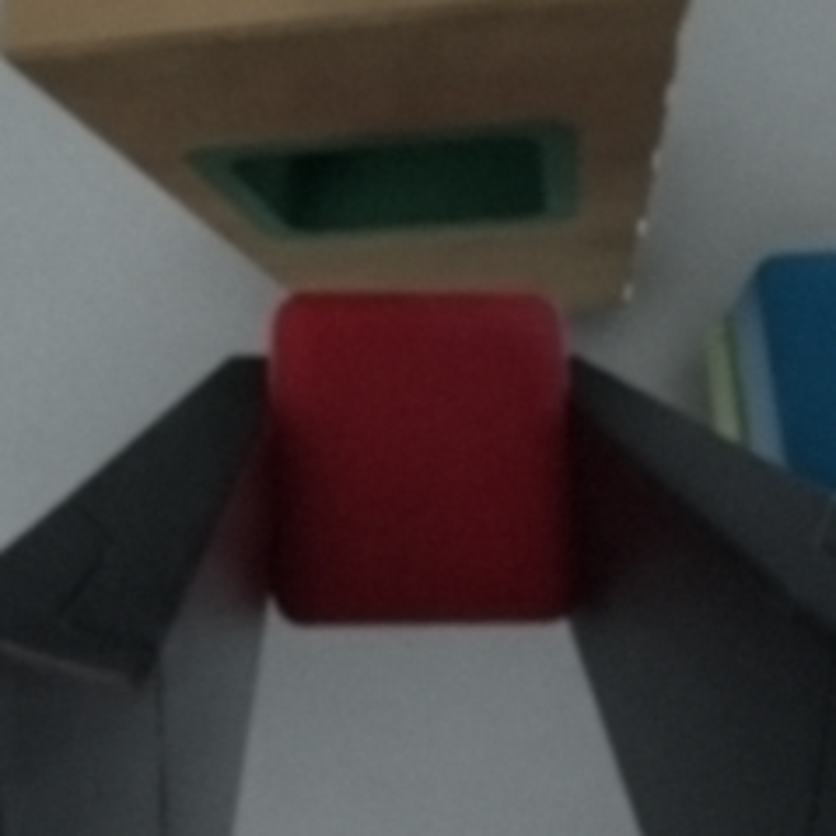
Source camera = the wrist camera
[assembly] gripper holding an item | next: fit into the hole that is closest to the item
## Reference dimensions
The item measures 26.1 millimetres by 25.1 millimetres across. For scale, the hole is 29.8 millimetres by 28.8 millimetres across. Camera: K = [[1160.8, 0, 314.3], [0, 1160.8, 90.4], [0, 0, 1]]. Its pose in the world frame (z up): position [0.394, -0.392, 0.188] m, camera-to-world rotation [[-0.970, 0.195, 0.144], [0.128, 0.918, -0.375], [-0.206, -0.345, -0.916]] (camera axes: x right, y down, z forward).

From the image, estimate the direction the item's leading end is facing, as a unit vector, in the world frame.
[-0.14, -0.99, 0.08]
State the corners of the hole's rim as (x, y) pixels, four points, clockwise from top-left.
(219, 158), (539, 132), (547, 217), (292, 234)
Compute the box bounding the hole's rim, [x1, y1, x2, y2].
[219, 132, 547, 234]
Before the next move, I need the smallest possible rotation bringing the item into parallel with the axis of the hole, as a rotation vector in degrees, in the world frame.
[5, -1, 2]
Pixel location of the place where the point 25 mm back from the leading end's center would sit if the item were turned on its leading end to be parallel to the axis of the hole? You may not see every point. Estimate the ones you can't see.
(414, 590)
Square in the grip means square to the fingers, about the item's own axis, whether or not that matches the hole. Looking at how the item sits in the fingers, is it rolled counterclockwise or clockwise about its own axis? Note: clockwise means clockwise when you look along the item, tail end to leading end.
Clockwise
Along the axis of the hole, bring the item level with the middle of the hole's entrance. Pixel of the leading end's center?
(396, 181)
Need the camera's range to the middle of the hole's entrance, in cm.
11.8 cm
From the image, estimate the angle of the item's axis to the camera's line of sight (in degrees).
84°
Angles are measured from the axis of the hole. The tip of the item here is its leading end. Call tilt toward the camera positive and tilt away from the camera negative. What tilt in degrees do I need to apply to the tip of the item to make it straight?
-5°
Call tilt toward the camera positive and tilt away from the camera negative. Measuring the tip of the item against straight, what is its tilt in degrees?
+5°
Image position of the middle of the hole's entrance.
(398, 190)
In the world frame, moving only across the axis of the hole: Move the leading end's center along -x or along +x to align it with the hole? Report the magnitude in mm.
0 mm
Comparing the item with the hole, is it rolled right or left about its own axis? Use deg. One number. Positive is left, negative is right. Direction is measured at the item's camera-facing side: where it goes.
-16
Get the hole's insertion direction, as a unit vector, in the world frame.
[-0.11, -0.99, 0.00]
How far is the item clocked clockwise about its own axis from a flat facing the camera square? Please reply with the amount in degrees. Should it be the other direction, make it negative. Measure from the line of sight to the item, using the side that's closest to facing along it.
8
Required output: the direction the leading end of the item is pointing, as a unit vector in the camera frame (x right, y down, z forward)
[0.00, -0.96, 0.27]
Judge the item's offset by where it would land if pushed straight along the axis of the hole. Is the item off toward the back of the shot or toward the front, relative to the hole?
Toward the front
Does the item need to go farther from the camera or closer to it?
Farther from the camera, by 3 mm.
